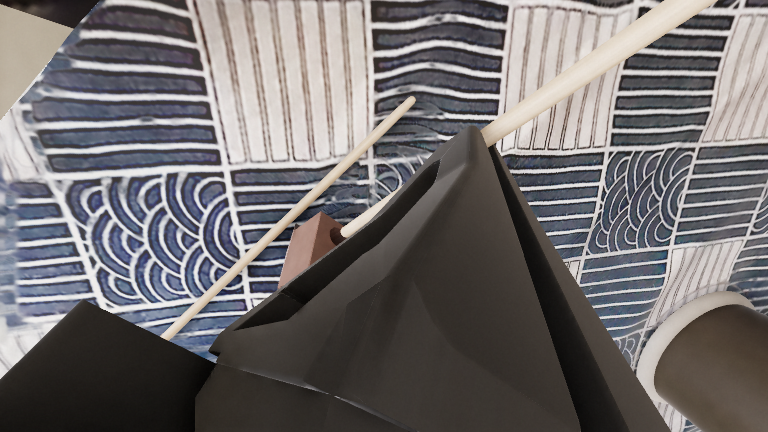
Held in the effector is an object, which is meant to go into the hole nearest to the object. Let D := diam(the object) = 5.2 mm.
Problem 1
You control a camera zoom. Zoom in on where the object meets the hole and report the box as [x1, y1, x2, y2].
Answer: [300, 190, 400, 290]
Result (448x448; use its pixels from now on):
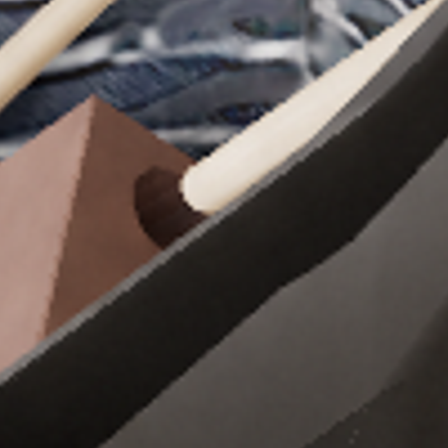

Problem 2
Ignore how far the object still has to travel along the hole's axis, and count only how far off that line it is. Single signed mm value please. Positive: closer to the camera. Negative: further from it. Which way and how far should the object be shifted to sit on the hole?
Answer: -3.9

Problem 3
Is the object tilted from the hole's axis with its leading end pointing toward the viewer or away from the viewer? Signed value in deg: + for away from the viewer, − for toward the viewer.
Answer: +16

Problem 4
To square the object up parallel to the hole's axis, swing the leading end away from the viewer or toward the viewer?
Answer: toward

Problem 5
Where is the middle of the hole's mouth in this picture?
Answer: [171, 212]

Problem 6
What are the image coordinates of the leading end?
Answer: [202, 190]

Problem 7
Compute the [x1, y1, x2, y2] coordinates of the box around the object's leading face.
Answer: [180, 168, 223, 214]

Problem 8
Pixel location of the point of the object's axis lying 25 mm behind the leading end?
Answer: [334, 102]

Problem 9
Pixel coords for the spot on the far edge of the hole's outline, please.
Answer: [198, 195]

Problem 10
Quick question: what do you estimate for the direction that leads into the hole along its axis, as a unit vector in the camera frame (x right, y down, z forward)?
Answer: [-0.73, 0.45, 0.51]

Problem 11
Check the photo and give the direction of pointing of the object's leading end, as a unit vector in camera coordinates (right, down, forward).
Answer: [-0.57, 0.36, 0.74]

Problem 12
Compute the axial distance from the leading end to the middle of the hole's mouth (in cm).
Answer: 0.83 cm

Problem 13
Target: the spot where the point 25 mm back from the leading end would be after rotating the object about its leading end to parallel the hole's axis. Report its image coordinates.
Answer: [377, 80]

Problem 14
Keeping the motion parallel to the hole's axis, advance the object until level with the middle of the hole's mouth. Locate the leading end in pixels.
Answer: [150, 223]

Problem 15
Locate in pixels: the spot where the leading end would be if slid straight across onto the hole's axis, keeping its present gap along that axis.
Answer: [222, 179]
